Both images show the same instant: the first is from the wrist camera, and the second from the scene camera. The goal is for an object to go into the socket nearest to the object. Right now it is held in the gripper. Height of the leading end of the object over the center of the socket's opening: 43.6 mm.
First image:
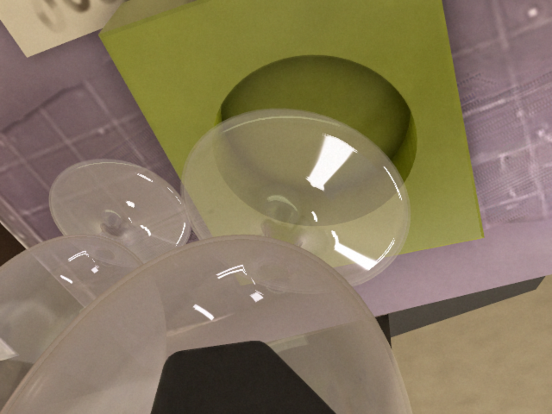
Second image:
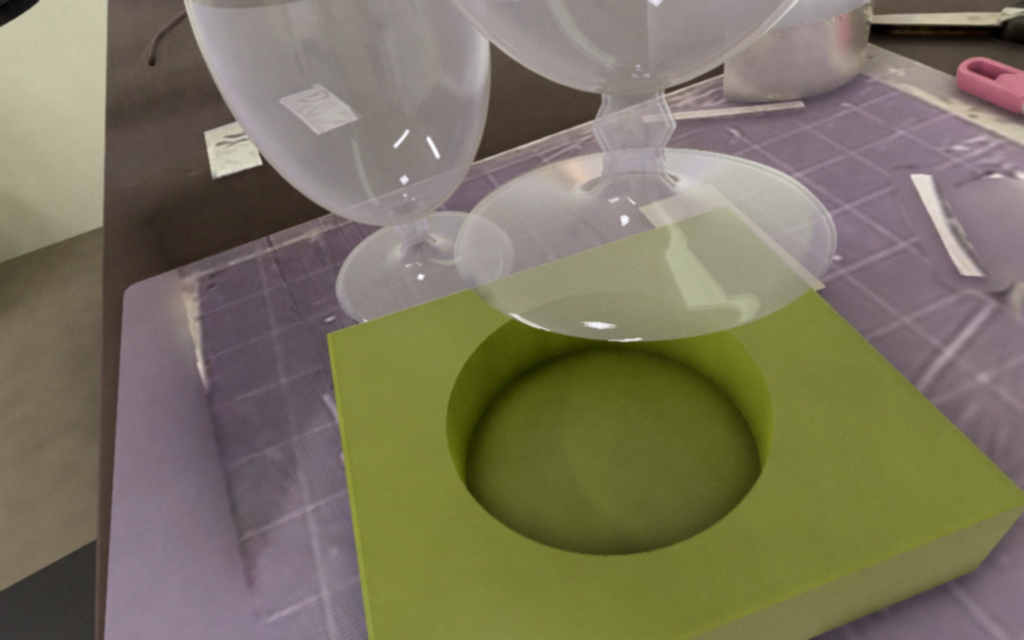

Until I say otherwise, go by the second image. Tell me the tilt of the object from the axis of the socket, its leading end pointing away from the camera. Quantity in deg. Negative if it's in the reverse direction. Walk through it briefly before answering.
If it were straight, the object would be seen about 53° from end-on
It's seen about 60° from end-on
Its tail end leans 60 - 53 = 7° away from the camera, so its leading end points toward the camera
=> -7
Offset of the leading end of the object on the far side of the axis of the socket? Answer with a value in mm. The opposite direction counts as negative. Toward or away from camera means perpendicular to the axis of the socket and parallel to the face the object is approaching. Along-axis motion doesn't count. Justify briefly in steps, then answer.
The second image: leading end at [634, 229], socket at [602, 401]
The first image: leading end at [292, 210], socket at [313, 150]
Let g be the gap along the axis, d the offset away from the second image's camera, and s the offset to the right in the second image
s ≈ 8.2 mm
In the second image it looks 30.9 mm out along the axis: 0.61 g + 0.79 d - 0.04 s = 30.9
In the first image it looks -5.4 mm across the axis (right is positive): -1.0 d + 0.04 s = -5.4
Solving: g = 43.8 mm, d = 5.7 mm
=> +5.7
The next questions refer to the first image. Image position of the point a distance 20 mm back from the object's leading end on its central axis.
[277, 256]
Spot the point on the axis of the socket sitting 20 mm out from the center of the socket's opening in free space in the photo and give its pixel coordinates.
[311, 184]
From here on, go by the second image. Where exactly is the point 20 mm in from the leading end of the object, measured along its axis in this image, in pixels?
[633, 122]
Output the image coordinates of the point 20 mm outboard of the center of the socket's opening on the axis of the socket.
[597, 341]
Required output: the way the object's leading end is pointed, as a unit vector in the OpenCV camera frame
[0.12, 0.79, 0.60]
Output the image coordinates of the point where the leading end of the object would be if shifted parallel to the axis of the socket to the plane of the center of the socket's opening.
[637, 380]
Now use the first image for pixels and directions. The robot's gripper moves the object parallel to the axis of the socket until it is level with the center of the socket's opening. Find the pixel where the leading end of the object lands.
[298, 129]
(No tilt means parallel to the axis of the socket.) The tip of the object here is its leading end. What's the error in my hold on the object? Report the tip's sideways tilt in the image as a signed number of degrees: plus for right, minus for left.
8°
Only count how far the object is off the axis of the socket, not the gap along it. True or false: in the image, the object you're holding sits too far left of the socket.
True
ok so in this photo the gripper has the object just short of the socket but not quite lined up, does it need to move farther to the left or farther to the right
farther to the right
